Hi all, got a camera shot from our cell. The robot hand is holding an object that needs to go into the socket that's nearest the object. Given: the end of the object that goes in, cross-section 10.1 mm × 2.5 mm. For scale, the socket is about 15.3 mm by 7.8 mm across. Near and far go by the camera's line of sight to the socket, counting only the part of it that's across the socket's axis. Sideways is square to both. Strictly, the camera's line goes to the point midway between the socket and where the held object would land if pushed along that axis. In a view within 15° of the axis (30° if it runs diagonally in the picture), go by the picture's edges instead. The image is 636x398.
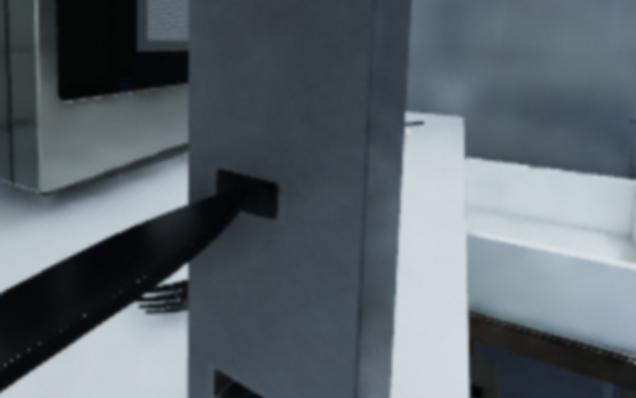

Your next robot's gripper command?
Swing the object's back end 3 deg up in the image and 4 deg away from the camera, pivoting on its leading end. Roll it 2 deg clockwise, as seen from its back end. Then push it straight in.
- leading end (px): [241, 195]
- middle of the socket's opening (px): [245, 193]
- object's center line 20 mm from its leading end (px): [176, 235]
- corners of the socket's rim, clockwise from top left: [216, 168], [278, 183], [277, 222], [216, 203]
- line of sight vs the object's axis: 37 deg
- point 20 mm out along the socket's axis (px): [174, 229]
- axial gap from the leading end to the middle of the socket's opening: 1.7 mm
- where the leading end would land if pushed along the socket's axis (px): [246, 192]
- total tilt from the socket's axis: 5 deg
